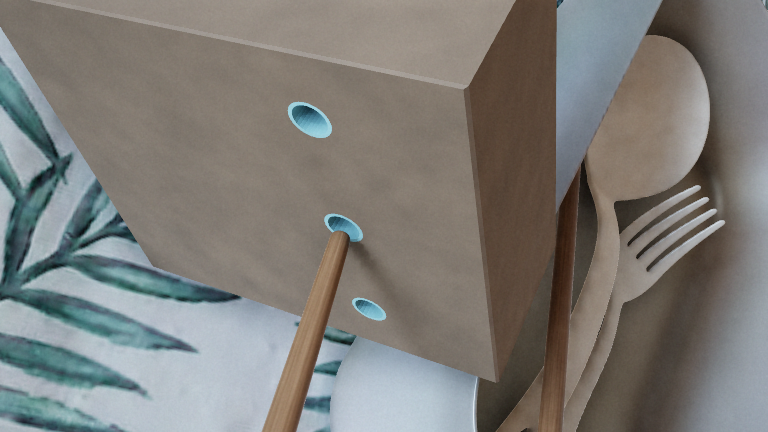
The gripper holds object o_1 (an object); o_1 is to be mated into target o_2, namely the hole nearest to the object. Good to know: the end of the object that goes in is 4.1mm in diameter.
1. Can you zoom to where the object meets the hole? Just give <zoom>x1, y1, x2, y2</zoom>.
<zoom>230, 210, 420, 400</zoom>
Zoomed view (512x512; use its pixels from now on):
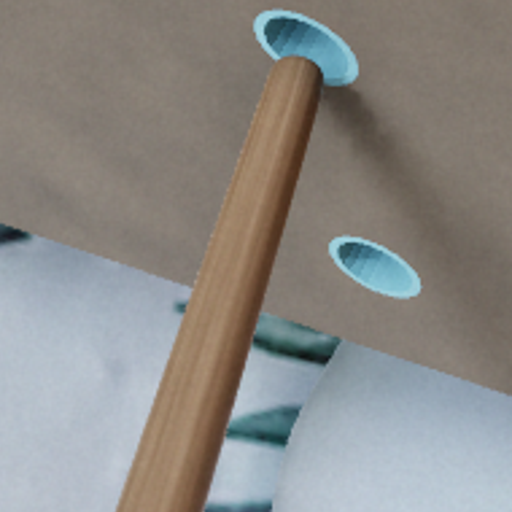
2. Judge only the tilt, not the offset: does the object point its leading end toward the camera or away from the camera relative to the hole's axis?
away
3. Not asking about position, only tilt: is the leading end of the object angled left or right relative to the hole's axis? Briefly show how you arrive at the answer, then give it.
Leading end at (301, 65)
20 mm back along its center line: (219, 324)
If it were straight, that would be at (153, 318)
The difference has a component of 59.2 px right
At about 16.75 px/mm, that's 59.2 / 16.75 = 3.5 mm
Its back end leans asin(3.5 / 20) = 10° that way, so its leading end points left
Answer: left
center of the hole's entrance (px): (305, 48)
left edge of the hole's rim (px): (264, 24)
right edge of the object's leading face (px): (327, 76)
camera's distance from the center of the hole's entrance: 14.9 cm
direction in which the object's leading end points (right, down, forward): [0.21, -0.75, 0.62]
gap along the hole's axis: 1.1 mm
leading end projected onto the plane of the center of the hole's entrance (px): (308, 53)
